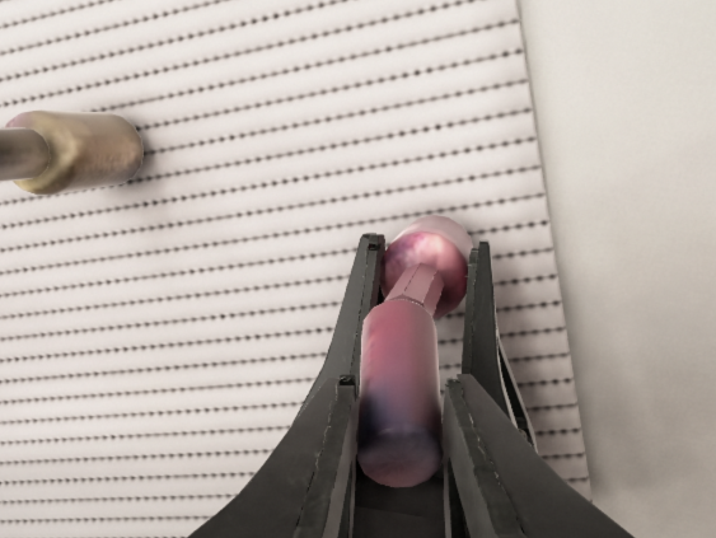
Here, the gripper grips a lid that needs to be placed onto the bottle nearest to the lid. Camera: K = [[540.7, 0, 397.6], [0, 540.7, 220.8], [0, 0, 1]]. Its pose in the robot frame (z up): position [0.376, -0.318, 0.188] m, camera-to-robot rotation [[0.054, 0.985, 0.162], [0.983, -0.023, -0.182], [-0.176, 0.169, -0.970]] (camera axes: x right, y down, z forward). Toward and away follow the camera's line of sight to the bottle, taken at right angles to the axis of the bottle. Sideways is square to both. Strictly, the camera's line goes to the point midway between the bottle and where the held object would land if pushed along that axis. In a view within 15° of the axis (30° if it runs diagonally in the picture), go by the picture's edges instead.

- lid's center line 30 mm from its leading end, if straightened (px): (366, 394)
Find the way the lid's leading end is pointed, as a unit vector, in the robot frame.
[-0.32, -0.16, -0.94]
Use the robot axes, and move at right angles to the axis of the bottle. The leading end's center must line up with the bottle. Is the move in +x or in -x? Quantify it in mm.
+x, 0.3 mm
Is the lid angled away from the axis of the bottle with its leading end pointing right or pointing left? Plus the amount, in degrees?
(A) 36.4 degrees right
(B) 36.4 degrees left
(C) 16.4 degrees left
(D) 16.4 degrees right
C
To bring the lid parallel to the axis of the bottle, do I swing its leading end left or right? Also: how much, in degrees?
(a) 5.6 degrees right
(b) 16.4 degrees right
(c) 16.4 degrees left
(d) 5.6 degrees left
b
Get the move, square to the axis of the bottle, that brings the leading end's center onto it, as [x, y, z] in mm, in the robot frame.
[0.3, 0.1, 0.0]
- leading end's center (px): (398, 328)
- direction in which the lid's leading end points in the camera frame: [0.00, -0.47, 0.88]
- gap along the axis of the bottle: 5.3 mm
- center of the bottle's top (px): (403, 321)
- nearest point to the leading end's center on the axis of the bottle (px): (399, 329)
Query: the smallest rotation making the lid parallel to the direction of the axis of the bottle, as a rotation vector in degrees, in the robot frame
[9, -19, 0]
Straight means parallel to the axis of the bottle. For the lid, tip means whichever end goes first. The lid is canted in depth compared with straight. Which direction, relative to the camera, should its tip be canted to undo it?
Away from the camera
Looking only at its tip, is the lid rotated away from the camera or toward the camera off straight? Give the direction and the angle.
Toward the camera, 12.7°
